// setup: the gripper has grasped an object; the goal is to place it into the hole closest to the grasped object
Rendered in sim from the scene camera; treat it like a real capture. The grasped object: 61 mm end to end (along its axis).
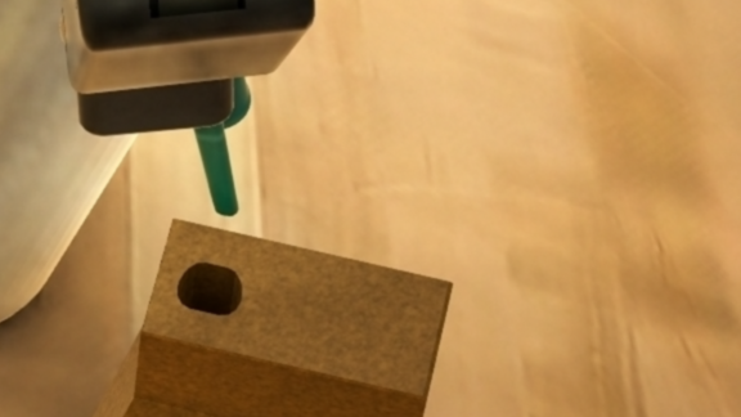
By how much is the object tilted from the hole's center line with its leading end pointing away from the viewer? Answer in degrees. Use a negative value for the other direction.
3.3
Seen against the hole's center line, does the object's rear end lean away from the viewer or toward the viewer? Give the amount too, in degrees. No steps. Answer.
toward, 3.3°
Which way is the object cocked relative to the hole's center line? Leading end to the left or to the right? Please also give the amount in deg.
right, 10.2°
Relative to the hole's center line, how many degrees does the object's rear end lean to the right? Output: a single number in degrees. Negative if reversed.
-10.2
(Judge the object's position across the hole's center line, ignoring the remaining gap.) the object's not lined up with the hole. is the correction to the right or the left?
to the left
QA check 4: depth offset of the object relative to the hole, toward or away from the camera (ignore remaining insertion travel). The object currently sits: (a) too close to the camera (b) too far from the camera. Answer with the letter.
b
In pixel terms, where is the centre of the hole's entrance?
(210, 288)
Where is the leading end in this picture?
(227, 212)
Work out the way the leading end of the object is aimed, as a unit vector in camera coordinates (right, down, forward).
[0.13, 0.54, 0.83]
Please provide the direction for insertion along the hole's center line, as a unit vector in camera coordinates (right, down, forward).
[-0.05, 0.57, 0.82]
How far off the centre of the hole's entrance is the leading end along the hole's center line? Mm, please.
12.8 mm
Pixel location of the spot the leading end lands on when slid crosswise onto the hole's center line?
(216, 242)
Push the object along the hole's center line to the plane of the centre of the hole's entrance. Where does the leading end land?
(221, 259)
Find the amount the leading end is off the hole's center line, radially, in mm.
5.6 mm
